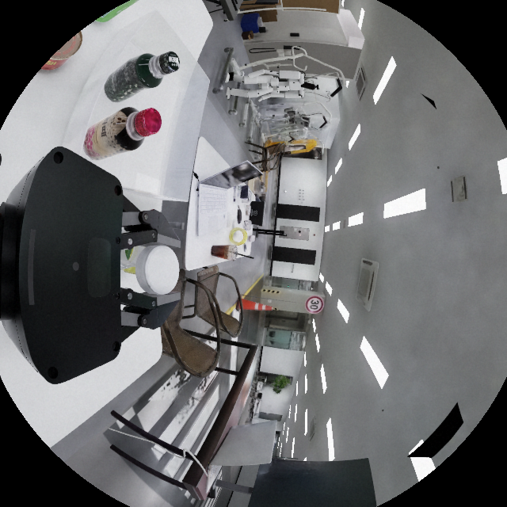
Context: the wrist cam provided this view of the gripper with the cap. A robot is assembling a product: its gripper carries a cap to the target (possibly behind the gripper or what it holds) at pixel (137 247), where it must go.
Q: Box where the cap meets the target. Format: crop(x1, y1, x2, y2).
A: crop(110, 200, 240, 330)
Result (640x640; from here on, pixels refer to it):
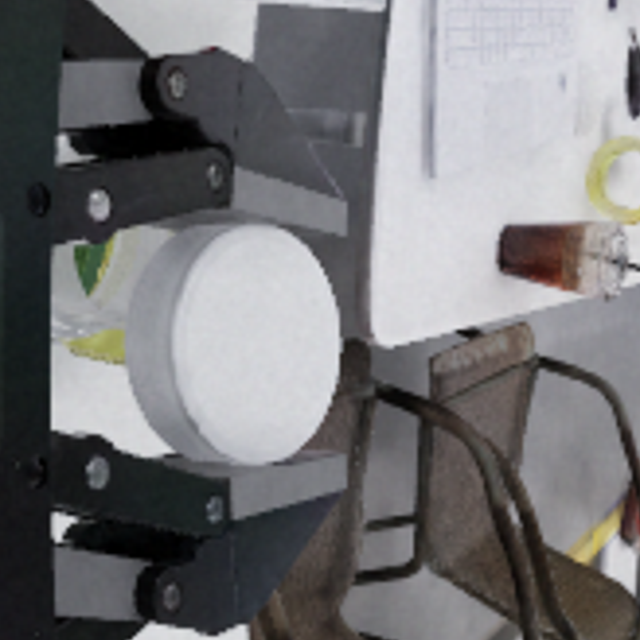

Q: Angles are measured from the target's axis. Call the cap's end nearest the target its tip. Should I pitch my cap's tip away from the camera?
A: No.

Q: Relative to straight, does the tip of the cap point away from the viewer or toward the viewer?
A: away

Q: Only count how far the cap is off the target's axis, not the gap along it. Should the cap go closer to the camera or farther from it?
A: Farther

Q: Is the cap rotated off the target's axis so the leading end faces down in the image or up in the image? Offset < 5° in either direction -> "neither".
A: Down

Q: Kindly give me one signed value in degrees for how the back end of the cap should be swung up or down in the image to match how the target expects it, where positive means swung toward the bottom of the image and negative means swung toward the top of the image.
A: +7.0°
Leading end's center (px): (216, 343)
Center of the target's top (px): (136, 235)
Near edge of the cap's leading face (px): (123, 335)
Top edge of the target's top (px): (154, 140)
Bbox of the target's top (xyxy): [66, 139, 197, 331]
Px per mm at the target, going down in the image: 5.5
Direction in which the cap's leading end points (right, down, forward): [-0.95, 0.04, 0.32]
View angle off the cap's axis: 41.8°
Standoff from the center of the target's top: 25.6 mm
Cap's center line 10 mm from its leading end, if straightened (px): (262, 352)
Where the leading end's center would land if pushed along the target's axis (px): (113, 322)
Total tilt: 11.2°
